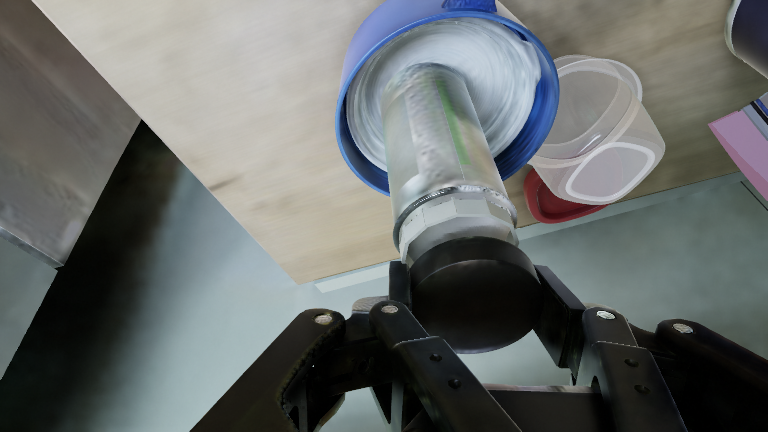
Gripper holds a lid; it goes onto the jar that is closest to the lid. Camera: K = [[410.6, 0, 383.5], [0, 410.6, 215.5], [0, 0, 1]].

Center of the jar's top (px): (459, 252)
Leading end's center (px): (469, 287)
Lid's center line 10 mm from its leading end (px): (473, 307)
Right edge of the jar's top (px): (518, 239)
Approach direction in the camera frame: [-0.08, -0.74, 0.67]
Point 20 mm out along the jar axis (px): (471, 299)
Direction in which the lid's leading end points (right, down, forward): [0.01, -0.58, 0.82]
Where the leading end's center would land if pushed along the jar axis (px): (464, 270)
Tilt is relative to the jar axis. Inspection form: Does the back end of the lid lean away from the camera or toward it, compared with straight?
The back end leans 13.6° toward the camera.
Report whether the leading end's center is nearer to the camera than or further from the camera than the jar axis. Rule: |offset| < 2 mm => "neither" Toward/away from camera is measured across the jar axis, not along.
Further
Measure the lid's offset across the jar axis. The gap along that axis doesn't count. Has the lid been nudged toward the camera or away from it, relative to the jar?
Away from it
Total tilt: 13.6 degrees
